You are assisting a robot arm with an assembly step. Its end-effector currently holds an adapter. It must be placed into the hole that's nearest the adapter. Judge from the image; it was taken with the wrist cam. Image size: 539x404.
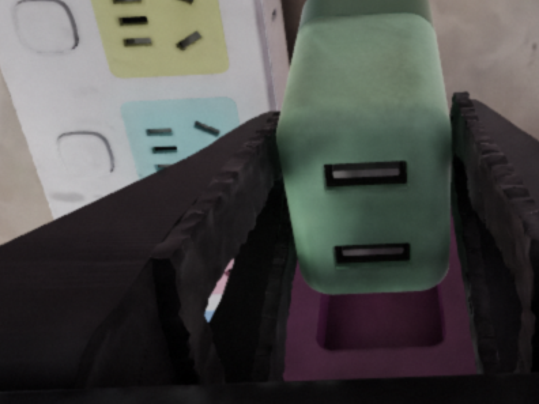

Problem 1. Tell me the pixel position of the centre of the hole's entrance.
(380, 269)

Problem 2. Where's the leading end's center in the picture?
(376, 209)

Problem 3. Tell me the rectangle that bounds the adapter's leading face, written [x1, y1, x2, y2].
[313, 140, 439, 300]

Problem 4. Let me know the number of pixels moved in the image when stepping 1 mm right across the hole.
4.1

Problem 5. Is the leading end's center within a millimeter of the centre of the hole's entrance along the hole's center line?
No

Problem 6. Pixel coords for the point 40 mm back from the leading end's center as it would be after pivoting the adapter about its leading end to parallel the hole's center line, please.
(363, 33)

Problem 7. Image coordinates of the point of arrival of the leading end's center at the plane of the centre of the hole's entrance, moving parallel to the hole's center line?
(383, 301)

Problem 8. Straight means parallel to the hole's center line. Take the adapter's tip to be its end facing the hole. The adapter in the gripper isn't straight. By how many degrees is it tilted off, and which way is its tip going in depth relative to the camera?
7.0°, tip away from the camera

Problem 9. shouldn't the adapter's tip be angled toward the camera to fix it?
yes

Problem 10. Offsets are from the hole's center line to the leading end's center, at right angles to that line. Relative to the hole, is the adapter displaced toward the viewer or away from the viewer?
Toward the viewer

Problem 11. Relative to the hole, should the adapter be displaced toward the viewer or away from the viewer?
Away from the viewer

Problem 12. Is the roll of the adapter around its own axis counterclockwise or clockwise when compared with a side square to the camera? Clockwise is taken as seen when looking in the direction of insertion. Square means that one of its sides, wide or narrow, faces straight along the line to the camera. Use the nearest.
Clockwise

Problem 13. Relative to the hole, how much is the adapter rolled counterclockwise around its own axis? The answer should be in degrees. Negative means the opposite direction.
0.0

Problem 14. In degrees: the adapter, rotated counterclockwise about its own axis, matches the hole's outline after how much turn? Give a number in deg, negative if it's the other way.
0.0
